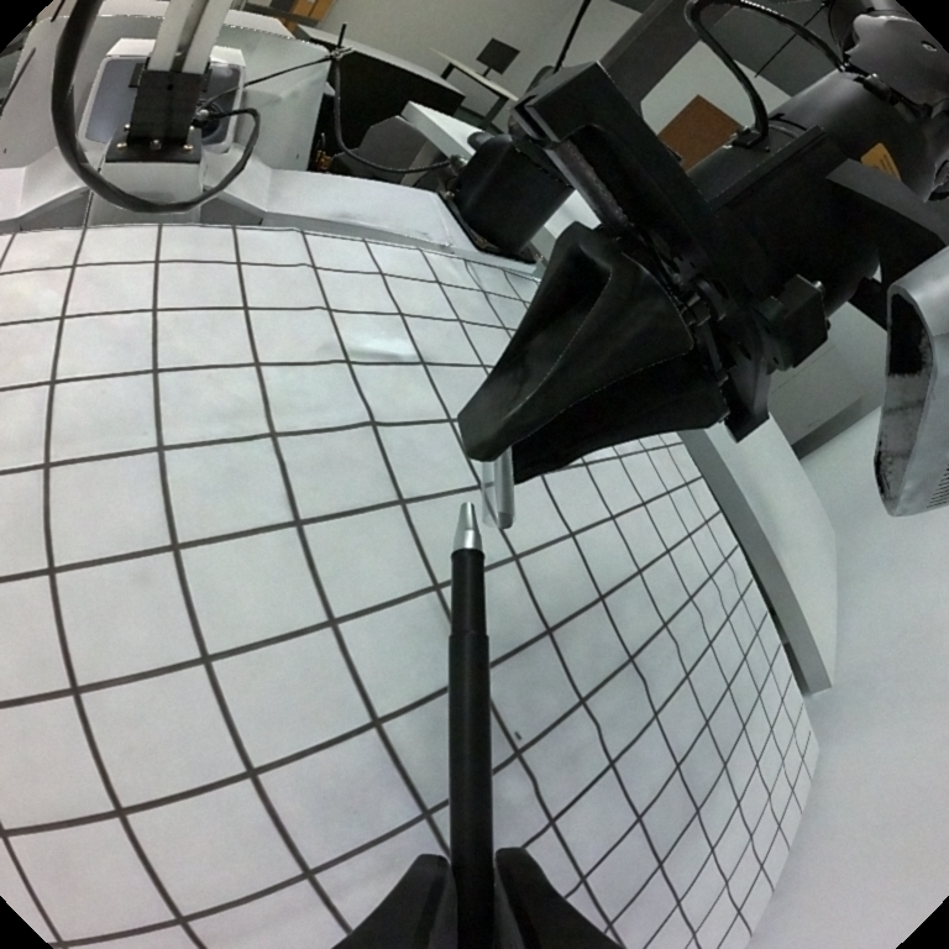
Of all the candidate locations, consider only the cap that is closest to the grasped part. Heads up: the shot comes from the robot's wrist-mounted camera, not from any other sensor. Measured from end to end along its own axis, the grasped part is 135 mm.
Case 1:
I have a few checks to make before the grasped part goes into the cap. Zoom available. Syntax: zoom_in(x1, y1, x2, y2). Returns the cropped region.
zoom_in(380, 430, 570, 620)
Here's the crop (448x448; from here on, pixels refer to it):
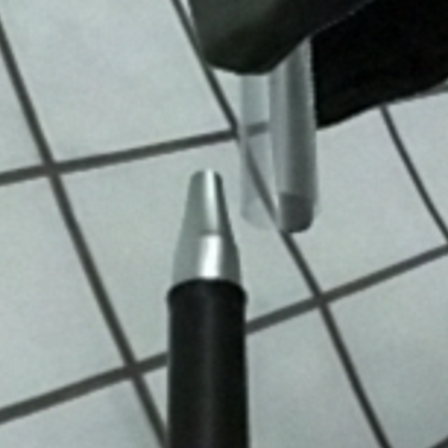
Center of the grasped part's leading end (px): (205, 176)
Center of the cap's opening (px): (280, 212)
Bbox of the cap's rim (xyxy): [244, 194, 317, 229]
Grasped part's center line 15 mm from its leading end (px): (206, 292)
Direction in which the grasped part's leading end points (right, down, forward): [-0.02, -0.78, 0.62]
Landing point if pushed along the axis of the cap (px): (205, 173)
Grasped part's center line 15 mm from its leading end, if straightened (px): (206, 296)
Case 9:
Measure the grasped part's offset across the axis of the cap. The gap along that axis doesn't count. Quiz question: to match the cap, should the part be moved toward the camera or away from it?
Away from it
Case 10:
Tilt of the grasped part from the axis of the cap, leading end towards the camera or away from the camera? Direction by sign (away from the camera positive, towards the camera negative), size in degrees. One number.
3
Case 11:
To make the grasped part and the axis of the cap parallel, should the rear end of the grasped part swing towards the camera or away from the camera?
Away
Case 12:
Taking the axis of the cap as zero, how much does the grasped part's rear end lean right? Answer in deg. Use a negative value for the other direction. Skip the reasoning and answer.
0
